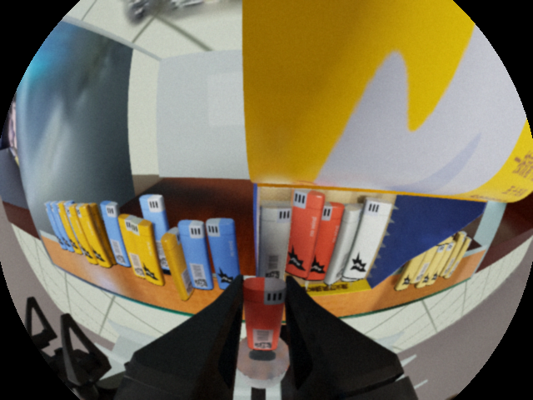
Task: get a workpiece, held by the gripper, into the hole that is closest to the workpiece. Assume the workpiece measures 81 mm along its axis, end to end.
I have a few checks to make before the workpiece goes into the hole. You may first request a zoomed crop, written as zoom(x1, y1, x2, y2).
zoom(190, 280, 300, 390)
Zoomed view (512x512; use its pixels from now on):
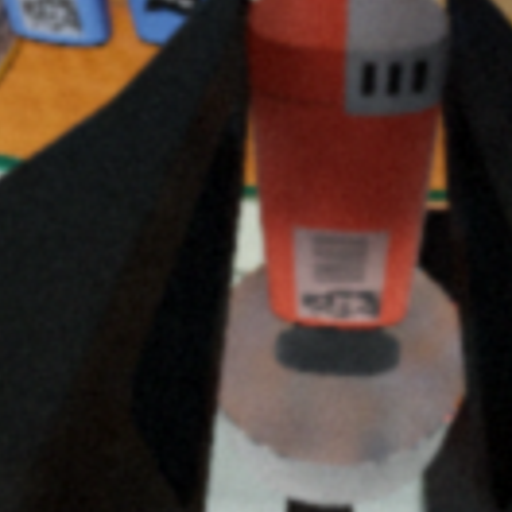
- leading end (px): (339, 304)
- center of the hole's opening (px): (337, 350)
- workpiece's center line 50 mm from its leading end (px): (343, 160)
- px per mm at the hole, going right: 4.9
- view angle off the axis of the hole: 20.6°
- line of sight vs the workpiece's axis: 25.2°
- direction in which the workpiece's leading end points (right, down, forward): [-0.03, 0.94, 0.35]
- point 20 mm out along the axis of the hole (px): (339, 317)

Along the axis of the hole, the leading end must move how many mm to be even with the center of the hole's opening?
Hard to tell at this size: roughly 25 to 46 mm. A closer look would help.
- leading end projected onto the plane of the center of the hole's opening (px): (336, 354)
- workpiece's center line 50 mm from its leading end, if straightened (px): (345, 168)

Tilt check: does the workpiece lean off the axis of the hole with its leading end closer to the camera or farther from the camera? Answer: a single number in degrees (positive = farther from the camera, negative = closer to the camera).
-1.5

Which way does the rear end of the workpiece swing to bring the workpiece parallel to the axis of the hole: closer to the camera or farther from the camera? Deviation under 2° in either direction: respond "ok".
ok
